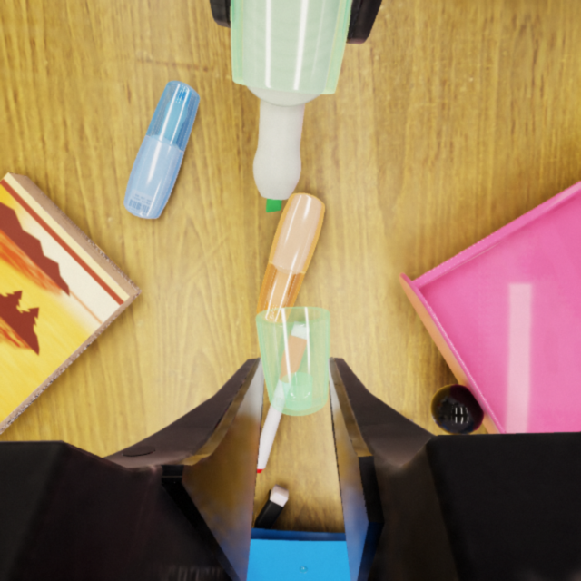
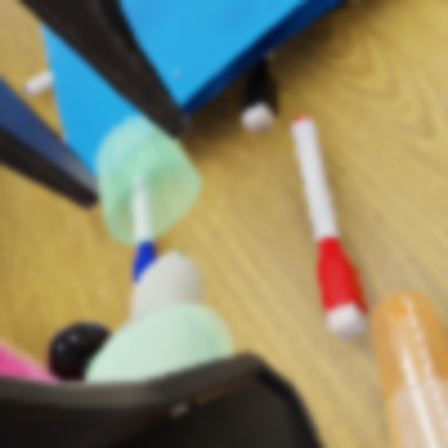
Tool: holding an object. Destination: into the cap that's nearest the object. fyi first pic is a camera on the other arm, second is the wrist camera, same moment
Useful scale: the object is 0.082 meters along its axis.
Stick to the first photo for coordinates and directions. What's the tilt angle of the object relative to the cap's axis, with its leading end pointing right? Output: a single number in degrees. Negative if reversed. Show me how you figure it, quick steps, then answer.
Leading end at [272, 213]
30 mm back along its center line: [282, 101]
If it were straight, that would be at [264, 99]
The difference has a component of 18.5 px right
At about 3.92 px/mm, that's 18.5 / 3.92 = 4.7 mm
Its rear end leans asin(4.7 / 30) = 9° that way, so its leading end points left
So: -9

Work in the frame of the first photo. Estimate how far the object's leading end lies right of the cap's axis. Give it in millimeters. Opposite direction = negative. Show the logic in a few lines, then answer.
Leading end at [272, 213], cap at [292, 315]
Gap along the axis ≈ 36.1 mm
Pushed straight in, it lands at [281, 326]
Its miss has a component of 11.9 px left
Scale that way ≈ 3.07 px/mm
Offset = 11.9 / 3.07 = 3.9 mm
So: -3.9

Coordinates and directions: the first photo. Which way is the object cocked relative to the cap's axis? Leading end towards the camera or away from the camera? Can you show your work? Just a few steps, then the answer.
If it were straight, the object would be seen about 79° from end-on
It's seen about 66° from end-on
Its rear end leans 79 - 66 = 13° towards the camera, so its leading end points away from the camera
So: away

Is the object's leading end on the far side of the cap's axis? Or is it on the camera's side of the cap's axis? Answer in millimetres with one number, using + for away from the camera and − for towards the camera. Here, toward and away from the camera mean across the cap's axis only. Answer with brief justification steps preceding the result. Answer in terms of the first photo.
The first photo: leading end at [272, 213], cap at [292, 315]
The second photo: leading end at [173, 255], cap at [153, 204]
Let g be the gap along the axis, d the offset away from the first photo's camera, and s the offset to the right in the first photo
s ≈ -3.9 mm
In the first photo it looks 29.6 mm out along the axis: 0.91 g + 0.41 d + 0.01 s = 29.6
In the second photo it looks 10.4 mm out along the axis: 0.5 g + 0.78 d + 0.39 s = 10.4
Solving: g = 36.1 mm, d = -7.9 mm
So: -7.9
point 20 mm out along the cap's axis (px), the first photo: [289, 257]
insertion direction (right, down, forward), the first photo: [0.06, 0.93, 0.36]
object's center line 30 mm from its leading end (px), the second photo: [159, 346]
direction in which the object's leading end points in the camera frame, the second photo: [0.08, -0.41, 0.91]
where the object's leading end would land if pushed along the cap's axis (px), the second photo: [141, 173]

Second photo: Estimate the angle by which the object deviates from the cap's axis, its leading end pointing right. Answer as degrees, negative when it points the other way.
14

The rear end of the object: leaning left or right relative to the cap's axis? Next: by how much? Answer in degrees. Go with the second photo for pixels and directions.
left, 14°
